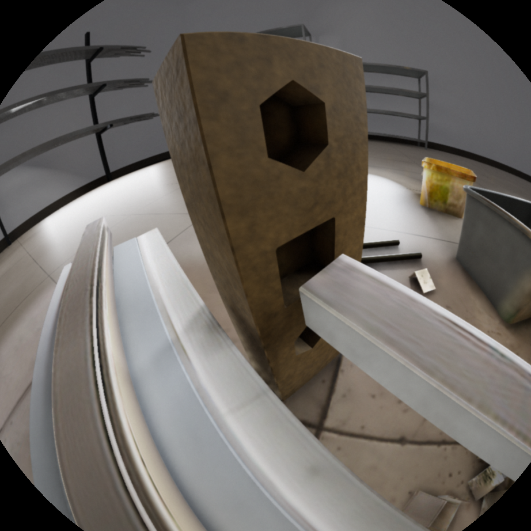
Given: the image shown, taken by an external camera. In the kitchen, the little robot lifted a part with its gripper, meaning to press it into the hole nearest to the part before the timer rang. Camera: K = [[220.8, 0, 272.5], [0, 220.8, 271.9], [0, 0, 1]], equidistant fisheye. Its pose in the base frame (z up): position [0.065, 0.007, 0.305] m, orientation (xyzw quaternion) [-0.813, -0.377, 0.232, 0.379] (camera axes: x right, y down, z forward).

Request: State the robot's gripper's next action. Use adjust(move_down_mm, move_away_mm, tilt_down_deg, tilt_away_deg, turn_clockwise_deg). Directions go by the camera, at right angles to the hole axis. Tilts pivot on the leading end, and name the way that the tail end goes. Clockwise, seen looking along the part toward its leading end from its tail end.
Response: adjust(-6.1, -8.4, 0, 1, 5)
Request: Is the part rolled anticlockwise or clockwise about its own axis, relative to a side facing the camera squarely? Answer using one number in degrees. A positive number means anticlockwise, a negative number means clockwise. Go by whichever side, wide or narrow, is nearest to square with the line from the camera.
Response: -32
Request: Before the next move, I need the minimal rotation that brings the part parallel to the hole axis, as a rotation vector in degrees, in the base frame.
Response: [0, 1, 1]
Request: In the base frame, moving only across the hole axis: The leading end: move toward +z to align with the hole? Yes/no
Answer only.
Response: yes
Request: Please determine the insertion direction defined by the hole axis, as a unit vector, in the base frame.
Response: [-1.00, 0.00, 0.00]
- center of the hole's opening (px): [310, 263]
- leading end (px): [324, 290]
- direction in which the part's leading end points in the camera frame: [-0.59, -0.42, 0.68]
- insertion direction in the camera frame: [-0.61, -0.44, 0.66]
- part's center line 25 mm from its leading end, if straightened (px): [377, 326]
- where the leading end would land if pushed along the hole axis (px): [312, 282]
